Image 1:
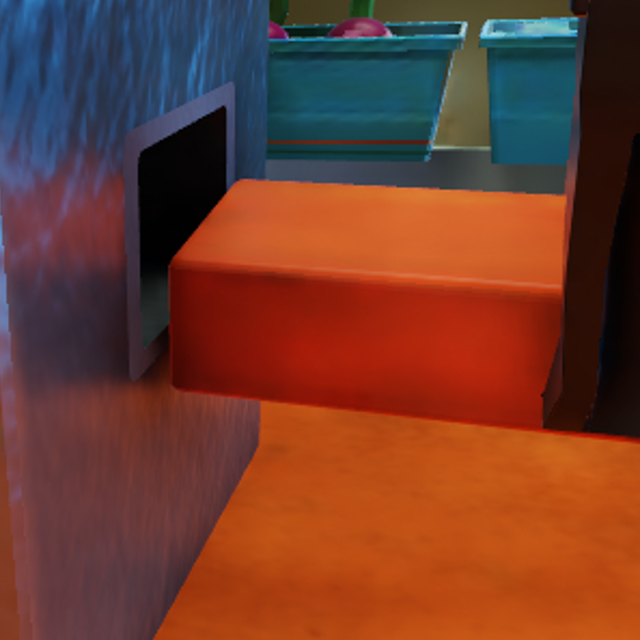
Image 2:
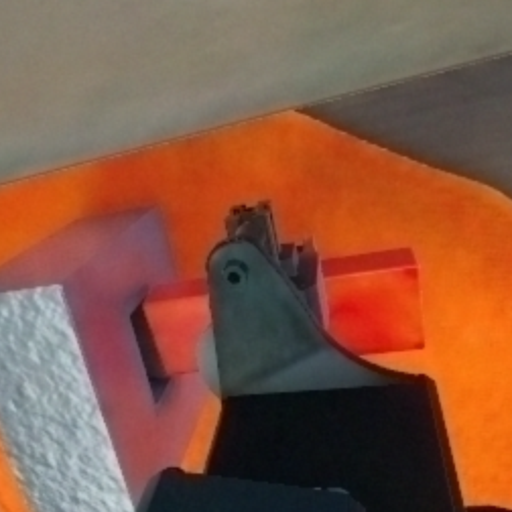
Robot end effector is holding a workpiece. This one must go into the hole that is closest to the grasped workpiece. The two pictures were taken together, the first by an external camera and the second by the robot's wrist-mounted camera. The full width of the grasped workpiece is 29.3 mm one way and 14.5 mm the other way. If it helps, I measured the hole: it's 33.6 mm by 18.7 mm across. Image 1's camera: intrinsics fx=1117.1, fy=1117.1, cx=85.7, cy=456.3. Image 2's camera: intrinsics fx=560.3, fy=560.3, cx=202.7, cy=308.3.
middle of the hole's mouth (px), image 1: (188, 216)
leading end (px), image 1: (202, 278)
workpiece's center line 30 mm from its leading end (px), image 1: (489, 301)
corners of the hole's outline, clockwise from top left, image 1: (137, 153), (227, 103), (225, 263), (142, 352)
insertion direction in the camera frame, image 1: [-0.94, -0.11, 0.33]
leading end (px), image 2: (158, 330)
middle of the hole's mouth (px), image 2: (151, 348)
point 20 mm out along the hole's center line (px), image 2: (207, 343)
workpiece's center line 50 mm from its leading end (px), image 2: (301, 312)
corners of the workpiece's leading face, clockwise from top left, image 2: (151, 284), (173, 354), (164, 377), (140, 303)
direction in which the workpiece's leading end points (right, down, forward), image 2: [-0.95, 0.13, 0.27]
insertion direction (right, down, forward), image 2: [-0.95, 0.11, 0.30]
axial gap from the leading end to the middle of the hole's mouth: 0.7 mm
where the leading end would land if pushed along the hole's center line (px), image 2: (156, 330)
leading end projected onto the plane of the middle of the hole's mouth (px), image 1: (196, 277)
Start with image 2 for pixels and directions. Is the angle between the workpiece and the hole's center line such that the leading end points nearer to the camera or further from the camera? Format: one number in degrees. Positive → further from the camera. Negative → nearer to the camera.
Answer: -1
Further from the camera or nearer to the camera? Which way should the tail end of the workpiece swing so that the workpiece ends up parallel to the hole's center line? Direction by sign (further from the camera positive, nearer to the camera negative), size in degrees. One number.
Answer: -1
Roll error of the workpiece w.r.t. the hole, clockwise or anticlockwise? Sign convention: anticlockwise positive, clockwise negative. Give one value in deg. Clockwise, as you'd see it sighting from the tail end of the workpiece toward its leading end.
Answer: +5
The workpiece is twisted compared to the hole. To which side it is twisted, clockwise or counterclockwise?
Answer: Counterclockwise
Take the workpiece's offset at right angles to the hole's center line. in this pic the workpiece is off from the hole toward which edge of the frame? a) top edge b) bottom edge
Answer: a
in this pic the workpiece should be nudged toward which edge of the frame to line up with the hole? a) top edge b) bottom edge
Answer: b
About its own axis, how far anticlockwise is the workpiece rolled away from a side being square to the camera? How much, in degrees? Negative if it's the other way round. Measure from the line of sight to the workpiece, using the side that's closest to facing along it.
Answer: +28
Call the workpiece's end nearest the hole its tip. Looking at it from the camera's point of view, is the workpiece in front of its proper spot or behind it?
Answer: behind
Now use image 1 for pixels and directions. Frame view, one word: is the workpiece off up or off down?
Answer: down
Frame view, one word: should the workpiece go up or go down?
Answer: up
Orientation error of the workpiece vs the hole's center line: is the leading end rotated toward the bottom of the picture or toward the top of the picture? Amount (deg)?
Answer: up, 1 deg
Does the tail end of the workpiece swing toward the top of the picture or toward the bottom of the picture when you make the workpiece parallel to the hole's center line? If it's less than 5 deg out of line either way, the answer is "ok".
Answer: ok
